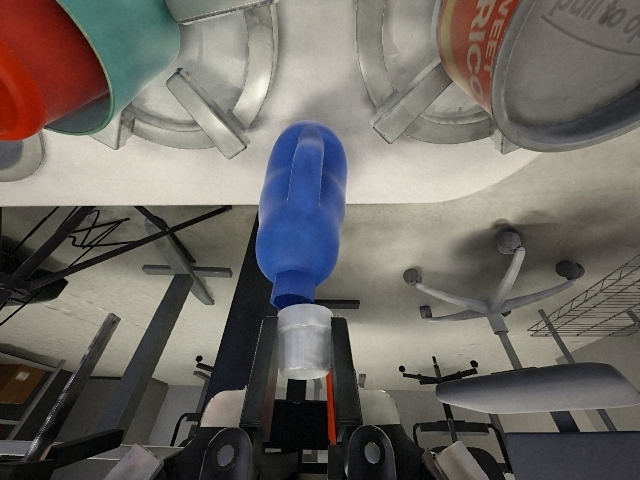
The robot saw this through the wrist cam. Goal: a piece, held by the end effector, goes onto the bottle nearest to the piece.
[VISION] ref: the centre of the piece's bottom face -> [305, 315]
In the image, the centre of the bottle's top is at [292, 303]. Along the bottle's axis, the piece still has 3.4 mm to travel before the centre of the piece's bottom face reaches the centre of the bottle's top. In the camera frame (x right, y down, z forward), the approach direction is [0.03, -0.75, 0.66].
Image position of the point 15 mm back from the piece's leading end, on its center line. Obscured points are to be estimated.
[304, 351]

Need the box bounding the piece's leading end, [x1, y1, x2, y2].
[277, 302, 332, 326]

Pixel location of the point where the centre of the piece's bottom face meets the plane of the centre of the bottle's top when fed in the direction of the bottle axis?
[305, 308]

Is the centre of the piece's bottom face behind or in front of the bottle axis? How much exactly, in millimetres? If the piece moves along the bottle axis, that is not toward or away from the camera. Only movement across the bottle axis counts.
4.3 mm behind

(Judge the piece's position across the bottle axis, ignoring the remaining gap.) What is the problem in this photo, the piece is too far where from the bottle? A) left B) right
B

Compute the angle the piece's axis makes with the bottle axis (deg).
3
